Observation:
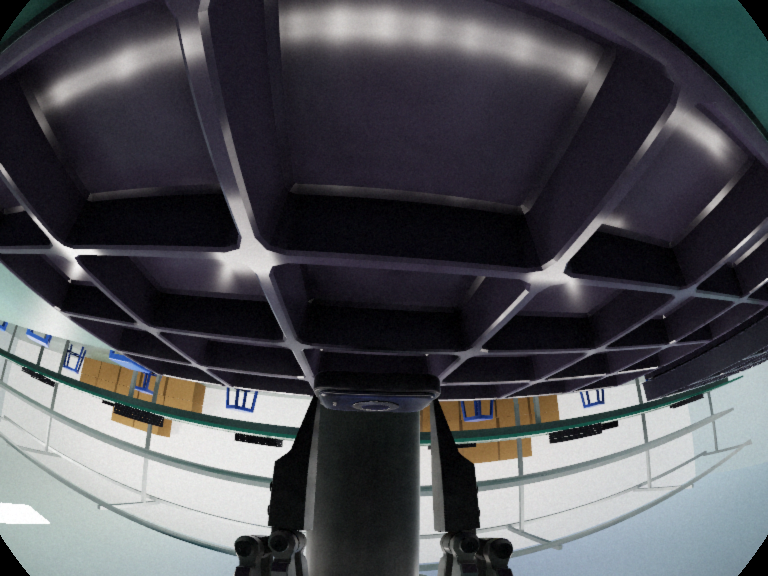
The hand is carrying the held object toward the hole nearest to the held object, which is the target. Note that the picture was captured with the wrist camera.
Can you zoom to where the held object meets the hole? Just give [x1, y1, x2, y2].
[230, 170, 600, 540]
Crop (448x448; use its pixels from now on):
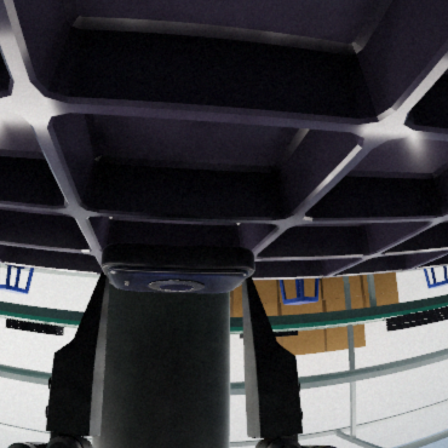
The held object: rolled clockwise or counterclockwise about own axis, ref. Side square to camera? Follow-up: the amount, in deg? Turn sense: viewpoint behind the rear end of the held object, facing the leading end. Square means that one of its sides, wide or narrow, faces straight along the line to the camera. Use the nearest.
4° clockwise
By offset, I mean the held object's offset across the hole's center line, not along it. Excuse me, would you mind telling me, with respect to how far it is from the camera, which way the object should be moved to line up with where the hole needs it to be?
Farther from the camera
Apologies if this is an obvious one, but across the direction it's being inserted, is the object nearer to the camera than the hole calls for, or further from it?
nearer
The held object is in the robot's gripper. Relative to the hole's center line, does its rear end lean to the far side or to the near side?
near side
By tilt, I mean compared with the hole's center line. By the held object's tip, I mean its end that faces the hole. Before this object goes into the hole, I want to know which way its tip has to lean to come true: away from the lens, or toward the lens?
Toward the lens
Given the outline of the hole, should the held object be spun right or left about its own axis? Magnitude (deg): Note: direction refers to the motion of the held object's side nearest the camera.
1° right
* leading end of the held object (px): (176, 259)
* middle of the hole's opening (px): (178, 242)
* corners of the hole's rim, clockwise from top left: (84, 215), (283, 223), (244, 259), (101, 253)
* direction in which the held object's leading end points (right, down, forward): [0.00, -0.84, 0.55]
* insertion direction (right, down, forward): [0.01, -0.87, 0.50]
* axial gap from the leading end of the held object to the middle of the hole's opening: 9.5 mm
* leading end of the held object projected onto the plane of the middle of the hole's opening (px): (177, 234)
